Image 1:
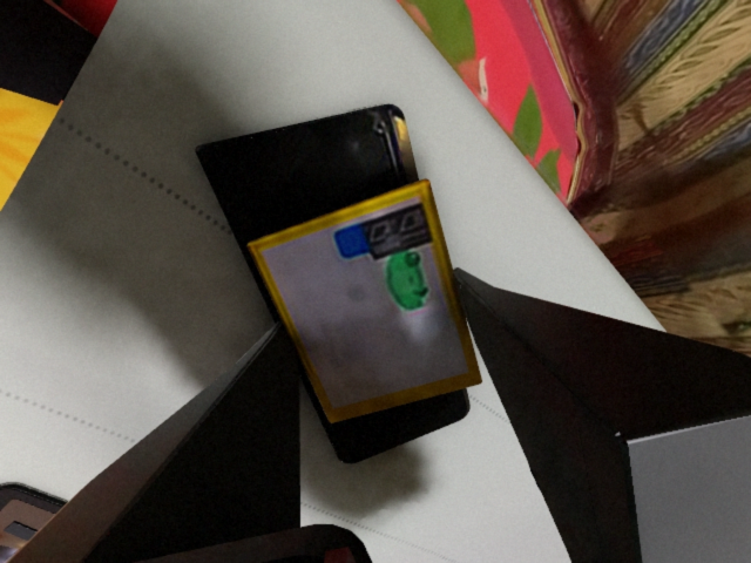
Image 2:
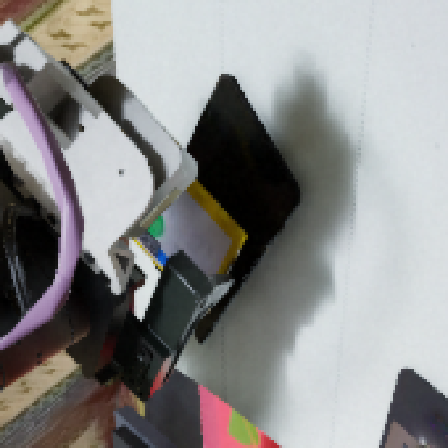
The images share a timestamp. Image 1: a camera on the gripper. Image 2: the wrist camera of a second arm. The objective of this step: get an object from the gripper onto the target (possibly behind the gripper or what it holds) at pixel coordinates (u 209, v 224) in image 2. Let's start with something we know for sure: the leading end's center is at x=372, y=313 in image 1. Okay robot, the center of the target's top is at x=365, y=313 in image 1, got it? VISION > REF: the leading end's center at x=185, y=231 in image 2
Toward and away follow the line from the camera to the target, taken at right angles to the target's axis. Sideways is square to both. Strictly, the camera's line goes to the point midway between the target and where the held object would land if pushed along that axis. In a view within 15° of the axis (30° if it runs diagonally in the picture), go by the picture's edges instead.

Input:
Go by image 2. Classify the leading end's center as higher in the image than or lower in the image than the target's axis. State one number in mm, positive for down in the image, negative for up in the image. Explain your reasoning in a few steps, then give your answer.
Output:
Leading end at x=185, y=231, target at x=209, y=224
Gap along the axis ≈ 12.6 mm
Pushed straight on, it lands at x=204, y=226
Its miss has a component of 0.7 px down in the image
Scale that way ≈ 1.98 px/mm
Offset = 0.7 / 1.98 = 0.4 mm
Answer: 0.4

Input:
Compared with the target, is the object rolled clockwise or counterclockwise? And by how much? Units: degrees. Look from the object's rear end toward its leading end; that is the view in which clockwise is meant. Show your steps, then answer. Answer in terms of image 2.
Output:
Across its leading end, its midline runs from x=142, y=184 to x=227, y=277
Matched to the target, that would run from x=143, y=183 to x=227, y=278
So it's rolled about 2° counterclockwise
Answer: counterclockwise, 2°

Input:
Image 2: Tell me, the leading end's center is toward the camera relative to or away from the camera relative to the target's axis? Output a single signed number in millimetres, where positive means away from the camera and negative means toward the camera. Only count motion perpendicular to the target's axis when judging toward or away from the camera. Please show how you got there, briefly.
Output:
Image 2: leading end at x=185, y=231, target at x=209, y=224
Image 1: leading end at x=372, y=313, target at x=365, y=313
Let g be the gap along the axis, d the offset away from image 2's camera, and s the offset downward in image 2
s ≈ 0.4 mm
In image 2 it looks 13.6 mm out along the axis: 0.85 g + 0.53 d = 13.6
In image 1 it looks 1.0 mm out along the axis: 0.43 g - 0.78 d - 0.45 s = 1.0
Solving: g = 12.6 mm, d = 5.4 mm
Answer: 5.4

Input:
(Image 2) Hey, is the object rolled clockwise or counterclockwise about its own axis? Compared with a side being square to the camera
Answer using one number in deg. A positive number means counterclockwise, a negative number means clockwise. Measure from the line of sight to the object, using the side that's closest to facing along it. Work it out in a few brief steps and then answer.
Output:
Across its leading end, its midline runs from x=142, y=184 to x=227, y=277
Square to the camera, that would run from x=149, y=174 to x=220, y=285
So it's rolled about 19° counterclockwise
Answer: 19

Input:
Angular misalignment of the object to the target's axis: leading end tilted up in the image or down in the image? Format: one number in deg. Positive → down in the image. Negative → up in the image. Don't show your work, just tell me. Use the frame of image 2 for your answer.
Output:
-13

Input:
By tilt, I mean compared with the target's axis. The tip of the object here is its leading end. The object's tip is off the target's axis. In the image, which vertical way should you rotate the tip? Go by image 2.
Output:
Down

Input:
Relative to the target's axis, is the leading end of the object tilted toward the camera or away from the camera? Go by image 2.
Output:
away

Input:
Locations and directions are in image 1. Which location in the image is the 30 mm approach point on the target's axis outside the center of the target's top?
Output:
x=381, y=349

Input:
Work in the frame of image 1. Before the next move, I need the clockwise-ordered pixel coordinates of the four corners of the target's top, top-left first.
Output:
x=191, y=148, x=400, y=88, x=474, y=416, x=342, y=471

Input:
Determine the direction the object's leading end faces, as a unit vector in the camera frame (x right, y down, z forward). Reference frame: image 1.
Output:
[0.03, -0.31, 0.95]

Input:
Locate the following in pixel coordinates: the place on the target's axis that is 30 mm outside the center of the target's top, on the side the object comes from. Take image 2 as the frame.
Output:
x=162, y=236

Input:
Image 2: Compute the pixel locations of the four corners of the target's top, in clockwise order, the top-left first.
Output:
x=222, y=65, x=301, y=197, x=200, y=346, x=138, y=244

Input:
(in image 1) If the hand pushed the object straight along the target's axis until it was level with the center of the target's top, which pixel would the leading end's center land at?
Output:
x=367, y=301
